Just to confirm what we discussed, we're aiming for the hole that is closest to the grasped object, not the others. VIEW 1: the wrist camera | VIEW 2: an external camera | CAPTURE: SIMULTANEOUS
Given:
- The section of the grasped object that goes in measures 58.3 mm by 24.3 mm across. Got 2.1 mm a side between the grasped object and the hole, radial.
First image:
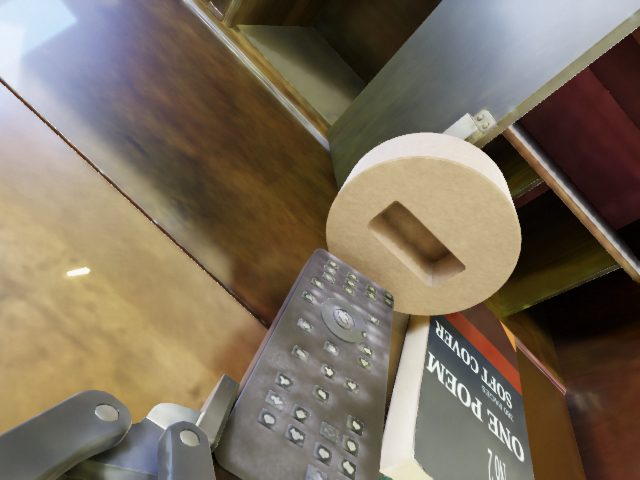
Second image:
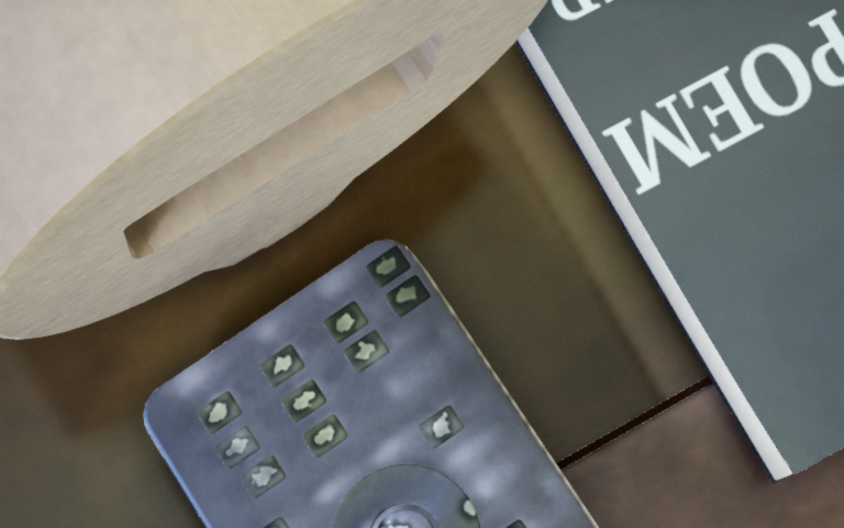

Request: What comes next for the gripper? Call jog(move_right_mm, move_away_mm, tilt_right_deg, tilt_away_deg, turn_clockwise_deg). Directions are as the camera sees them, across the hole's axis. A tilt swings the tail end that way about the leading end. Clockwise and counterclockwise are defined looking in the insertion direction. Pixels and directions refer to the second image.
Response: jog(18.8, -39.7, 0, 7, 11)
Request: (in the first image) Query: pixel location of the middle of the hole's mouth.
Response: (415, 246)
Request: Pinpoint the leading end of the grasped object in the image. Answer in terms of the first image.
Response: (347, 281)
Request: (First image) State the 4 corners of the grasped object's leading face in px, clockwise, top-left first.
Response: (321, 246), (392, 293), (372, 314), (304, 270)
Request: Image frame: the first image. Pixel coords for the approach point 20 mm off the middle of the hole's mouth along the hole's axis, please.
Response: (412, 265)
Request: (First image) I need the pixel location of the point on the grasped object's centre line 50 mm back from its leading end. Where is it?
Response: (331, 334)
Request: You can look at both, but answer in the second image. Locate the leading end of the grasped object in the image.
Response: (275, 325)
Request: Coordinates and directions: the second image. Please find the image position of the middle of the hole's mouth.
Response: (285, 149)
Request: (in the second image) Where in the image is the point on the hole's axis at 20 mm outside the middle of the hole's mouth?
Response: (350, 246)
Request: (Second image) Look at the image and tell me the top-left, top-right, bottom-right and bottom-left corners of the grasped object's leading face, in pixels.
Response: (138, 398), (383, 231), (404, 256), (172, 414)
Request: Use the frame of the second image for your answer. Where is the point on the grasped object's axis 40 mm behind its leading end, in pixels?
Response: (389, 503)
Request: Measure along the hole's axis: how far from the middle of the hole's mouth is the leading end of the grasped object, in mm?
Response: 18.1 mm
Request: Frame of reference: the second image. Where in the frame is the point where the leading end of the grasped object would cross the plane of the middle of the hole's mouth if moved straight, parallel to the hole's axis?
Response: (222, 246)
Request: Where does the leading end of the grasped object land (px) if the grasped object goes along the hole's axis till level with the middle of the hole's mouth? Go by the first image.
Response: (353, 265)
